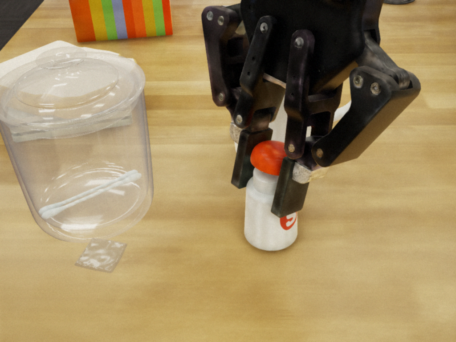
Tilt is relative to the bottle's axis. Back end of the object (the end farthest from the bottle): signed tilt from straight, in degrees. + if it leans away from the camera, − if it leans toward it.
9°
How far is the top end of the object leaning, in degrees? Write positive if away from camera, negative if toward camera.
+9°
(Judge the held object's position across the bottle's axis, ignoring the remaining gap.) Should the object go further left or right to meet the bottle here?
left
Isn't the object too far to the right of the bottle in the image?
Yes
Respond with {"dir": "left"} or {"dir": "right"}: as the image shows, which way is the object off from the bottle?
{"dir": "right"}
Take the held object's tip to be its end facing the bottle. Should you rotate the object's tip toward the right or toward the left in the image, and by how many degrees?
Toward the right, 10°
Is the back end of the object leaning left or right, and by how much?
Right, 10°
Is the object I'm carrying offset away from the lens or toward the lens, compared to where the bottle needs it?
It's offset away from the lens.
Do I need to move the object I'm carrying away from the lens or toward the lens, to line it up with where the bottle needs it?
I need to move it toward the lens.
